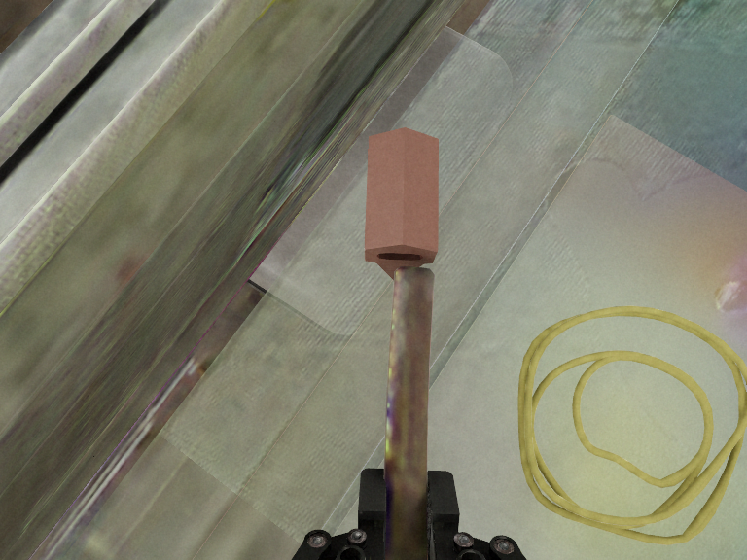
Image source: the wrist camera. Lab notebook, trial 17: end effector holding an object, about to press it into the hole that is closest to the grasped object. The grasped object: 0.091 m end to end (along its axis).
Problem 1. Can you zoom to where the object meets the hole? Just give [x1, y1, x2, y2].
[310, 240, 490, 420]
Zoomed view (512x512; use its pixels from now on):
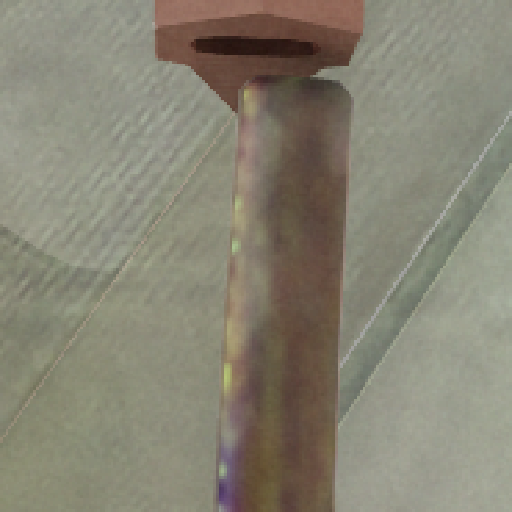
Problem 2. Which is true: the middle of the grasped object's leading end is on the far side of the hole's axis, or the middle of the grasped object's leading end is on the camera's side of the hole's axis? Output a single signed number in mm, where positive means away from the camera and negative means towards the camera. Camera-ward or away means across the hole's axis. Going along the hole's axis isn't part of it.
1.5
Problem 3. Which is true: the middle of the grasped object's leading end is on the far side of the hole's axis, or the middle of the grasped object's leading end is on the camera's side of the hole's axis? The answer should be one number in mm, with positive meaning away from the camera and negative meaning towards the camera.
1.5
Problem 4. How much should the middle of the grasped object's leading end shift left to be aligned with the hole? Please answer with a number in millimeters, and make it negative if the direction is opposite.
4.6
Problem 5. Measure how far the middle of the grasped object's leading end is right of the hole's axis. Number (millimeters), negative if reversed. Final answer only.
4.6
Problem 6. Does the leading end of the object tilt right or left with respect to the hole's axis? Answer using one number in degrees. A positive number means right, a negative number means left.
1
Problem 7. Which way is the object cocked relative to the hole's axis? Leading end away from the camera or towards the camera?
towards
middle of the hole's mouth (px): [255, 47]
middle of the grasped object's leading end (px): [295, 79]
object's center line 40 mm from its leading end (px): [284, 439]
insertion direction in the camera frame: [0.03, -0.97, 0.24]
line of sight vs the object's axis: 77°
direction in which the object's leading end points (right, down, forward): [0.04, -0.98, 0.20]
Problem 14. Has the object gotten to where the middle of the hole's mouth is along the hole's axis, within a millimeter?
no
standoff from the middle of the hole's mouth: 3.4 mm
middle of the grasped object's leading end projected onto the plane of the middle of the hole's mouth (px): [295, 51]
